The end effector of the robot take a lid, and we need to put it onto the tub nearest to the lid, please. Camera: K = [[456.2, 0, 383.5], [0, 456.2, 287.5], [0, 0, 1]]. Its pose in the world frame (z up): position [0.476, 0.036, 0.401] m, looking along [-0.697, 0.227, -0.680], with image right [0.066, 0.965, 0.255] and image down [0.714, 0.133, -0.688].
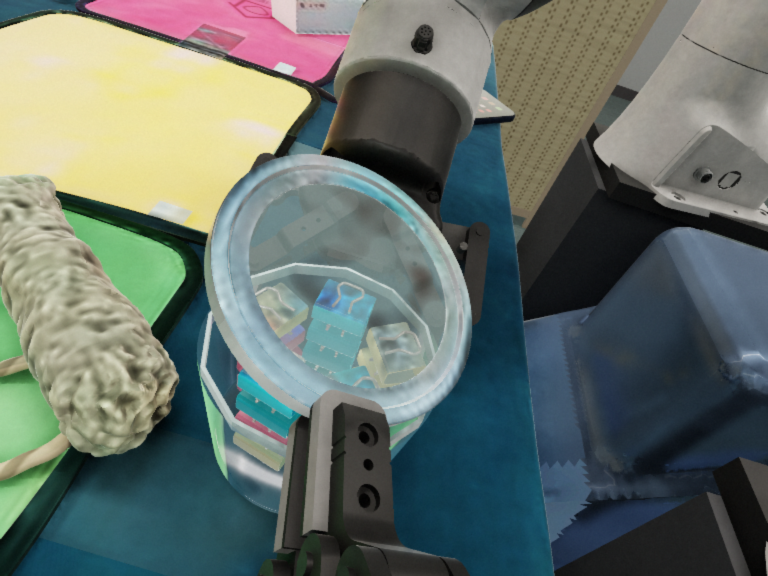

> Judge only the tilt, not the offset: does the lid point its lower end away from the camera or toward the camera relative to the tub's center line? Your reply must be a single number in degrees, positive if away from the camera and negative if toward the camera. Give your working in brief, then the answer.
Lower end at (351, 284)
10 mm back along its center line: (365, 272)
If it were straight, that would be at (357, 265)
The difference has a component of 3.4 px toward the camera
At about 1.87 px/mm, that's 3.4 / 1.87 = 1.8 mm
Its rear end leans asin(1.8 / 10) = 10° that way, so its lower end points away from the camera
Answer: 10
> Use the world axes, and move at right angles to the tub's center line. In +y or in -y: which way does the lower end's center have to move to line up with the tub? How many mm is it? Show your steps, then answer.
Move right ≈ -2.5 mm, along [0.21, 0.98, 0.00]
Move away from the camera ≈ -5.0 mm, along [-0.98, 0.21, 0.00]
y: -2.5 × 0.98 + -5.0 × 0.21 = -3.5 mm
Answer: -y, 3.5 mm
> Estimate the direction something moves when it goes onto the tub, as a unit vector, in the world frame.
[0.00, 0.00, -1.00]
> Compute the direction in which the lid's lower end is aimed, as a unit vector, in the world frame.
[-0.25, -0.30, -0.92]
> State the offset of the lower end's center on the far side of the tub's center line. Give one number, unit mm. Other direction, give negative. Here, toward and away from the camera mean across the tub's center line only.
5.0
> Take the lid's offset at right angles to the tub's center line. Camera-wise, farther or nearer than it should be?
Farther
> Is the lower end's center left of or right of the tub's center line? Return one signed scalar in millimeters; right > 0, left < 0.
2.5
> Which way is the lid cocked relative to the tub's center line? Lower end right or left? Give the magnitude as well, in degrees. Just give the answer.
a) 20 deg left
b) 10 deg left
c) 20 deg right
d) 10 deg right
a
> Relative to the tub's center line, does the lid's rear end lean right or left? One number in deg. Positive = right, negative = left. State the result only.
20
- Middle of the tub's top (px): (327, 343)
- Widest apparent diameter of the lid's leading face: 289 px
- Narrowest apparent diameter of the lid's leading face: 225 px
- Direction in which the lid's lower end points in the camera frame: [-0.54, 0.41, 0.73]
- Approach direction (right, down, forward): [-0.25, 0.69, 0.68]
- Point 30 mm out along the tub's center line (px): (341, 293)
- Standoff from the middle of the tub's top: 30.9 mm
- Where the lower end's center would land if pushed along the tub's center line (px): (336, 336)
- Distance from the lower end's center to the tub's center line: 5.6 mm
